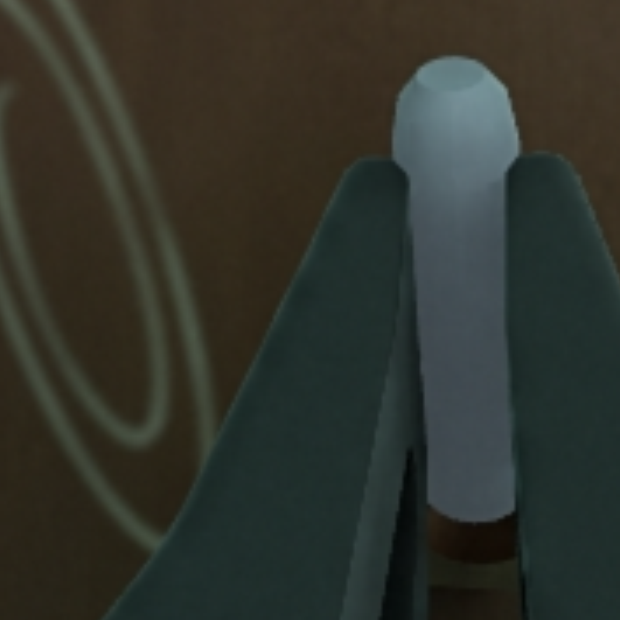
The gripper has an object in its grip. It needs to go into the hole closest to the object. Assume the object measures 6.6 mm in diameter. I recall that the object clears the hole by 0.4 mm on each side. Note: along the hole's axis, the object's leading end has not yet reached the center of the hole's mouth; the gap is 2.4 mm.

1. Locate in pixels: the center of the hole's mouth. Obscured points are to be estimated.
(483, 526)

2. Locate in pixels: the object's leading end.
(477, 490)

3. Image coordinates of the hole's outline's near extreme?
(486, 563)

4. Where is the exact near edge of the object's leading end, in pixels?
(479, 528)

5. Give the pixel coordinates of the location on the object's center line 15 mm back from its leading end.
(464, 279)

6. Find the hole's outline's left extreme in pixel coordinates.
(419, 529)

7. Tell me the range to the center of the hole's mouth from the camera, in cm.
13.4 cm

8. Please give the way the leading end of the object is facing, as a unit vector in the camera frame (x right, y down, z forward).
[0.08, 0.85, 0.53]

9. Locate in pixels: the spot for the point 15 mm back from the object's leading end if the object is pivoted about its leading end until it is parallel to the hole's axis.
(463, 264)

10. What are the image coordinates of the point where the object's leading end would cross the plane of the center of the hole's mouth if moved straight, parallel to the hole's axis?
(479, 524)

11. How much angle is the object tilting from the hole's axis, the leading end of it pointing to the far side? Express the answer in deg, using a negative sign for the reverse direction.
6

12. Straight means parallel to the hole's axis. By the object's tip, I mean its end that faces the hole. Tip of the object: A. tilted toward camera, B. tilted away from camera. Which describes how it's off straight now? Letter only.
B

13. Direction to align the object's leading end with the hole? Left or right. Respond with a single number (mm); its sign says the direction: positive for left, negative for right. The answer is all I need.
-0.2

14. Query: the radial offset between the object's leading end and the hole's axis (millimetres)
0.3 mm
